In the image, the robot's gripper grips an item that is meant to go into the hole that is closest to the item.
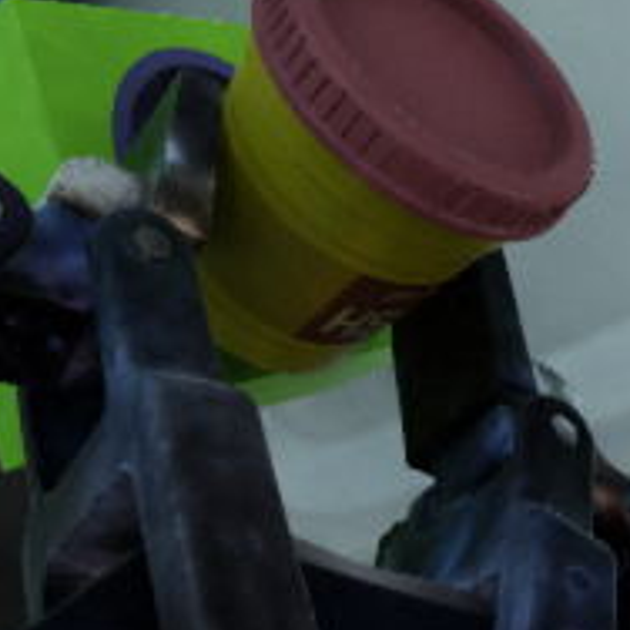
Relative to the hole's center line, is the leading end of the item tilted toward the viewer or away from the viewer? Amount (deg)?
away, 1°

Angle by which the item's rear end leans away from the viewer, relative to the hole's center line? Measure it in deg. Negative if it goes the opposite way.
-1

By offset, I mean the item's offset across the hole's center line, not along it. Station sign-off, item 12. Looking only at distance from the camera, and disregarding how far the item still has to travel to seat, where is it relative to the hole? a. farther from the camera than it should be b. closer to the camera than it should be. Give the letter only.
b

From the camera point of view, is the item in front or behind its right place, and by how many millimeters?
In front, 15.3 mm

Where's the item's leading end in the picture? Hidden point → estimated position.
(260, 277)

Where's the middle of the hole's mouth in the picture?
(229, 172)

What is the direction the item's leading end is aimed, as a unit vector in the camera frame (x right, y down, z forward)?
[-0.55, 0.67, 0.51]

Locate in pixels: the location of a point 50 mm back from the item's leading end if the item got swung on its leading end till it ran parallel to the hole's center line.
(511, 130)

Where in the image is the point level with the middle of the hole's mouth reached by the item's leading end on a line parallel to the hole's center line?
(234, 291)

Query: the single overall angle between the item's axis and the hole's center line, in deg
15°

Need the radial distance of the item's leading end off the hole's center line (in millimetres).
23.0 mm
